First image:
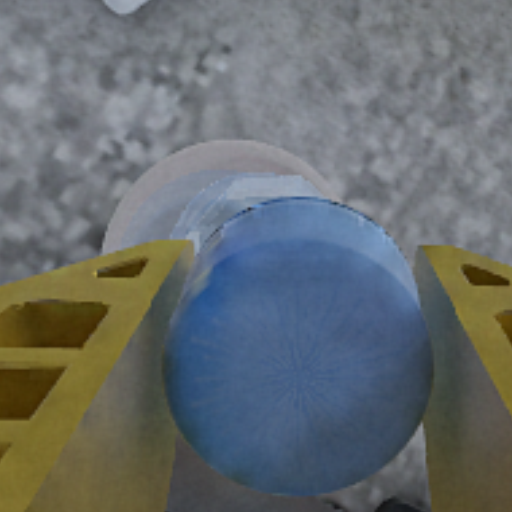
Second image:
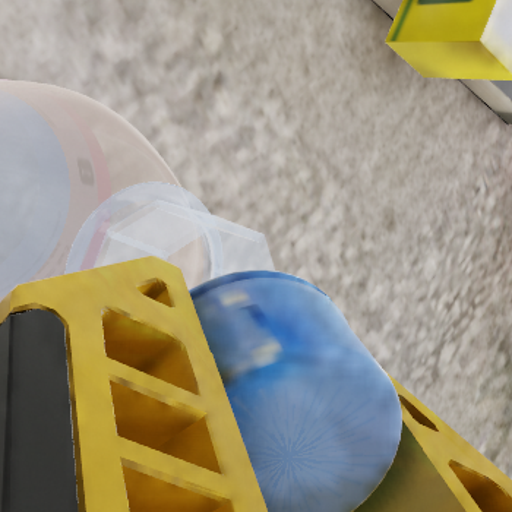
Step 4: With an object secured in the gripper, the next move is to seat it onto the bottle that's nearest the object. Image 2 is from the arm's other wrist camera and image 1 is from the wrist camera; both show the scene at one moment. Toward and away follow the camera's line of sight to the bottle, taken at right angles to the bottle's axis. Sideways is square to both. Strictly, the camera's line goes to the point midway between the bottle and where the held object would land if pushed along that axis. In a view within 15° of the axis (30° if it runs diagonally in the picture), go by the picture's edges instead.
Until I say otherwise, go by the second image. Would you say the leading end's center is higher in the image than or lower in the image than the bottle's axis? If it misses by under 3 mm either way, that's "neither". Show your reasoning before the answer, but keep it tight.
Leading end at (239, 366), bottle at (214, 304)
Gap along the axis ≈ 7.6 mm
Pushed straight on, it lands at (206, 349)
Its miss has a component of 44.6 px down in the image
Scale that way ≈ 6.66 px/mm
Offset = 44.6 / 6.66 = 6.7 mm
Answer: lower
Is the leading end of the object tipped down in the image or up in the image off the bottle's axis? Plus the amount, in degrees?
up, 21 degrees
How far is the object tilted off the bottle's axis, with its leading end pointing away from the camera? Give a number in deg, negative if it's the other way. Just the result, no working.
+12
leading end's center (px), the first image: (300, 307)
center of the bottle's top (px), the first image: (276, 259)
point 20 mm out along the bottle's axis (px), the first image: (305, 255)
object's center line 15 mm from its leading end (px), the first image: (298, 360)
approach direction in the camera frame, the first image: [-0.24, 0.20, 0.95]
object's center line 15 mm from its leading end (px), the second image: (277, 436)
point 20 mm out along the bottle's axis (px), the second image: (311, 346)
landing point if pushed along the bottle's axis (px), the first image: (289, 304)
